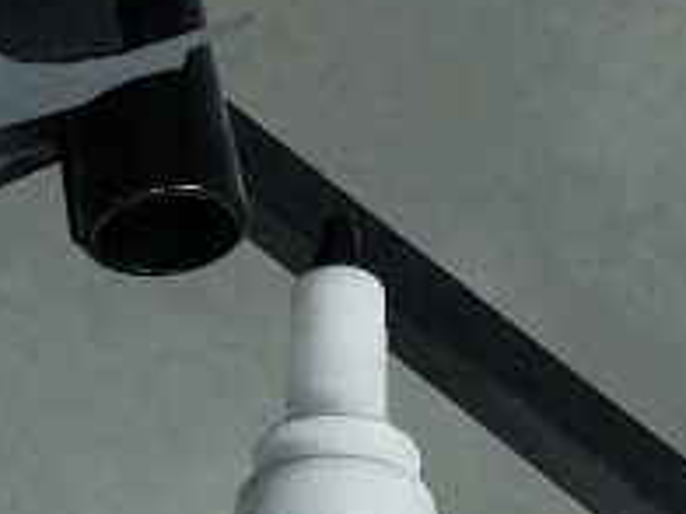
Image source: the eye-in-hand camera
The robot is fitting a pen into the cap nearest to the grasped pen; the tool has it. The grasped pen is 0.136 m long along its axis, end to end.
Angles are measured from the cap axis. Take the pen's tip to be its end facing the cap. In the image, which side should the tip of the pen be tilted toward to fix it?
Left

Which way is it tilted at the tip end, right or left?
right

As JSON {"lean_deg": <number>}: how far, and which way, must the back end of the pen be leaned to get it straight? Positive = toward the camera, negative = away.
{"lean_deg": -8.0}

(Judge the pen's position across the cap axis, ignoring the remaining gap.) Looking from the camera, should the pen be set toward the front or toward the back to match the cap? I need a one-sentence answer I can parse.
It should be set toward the back.

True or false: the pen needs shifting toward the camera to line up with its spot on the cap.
False

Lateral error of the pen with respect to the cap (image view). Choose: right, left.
Right
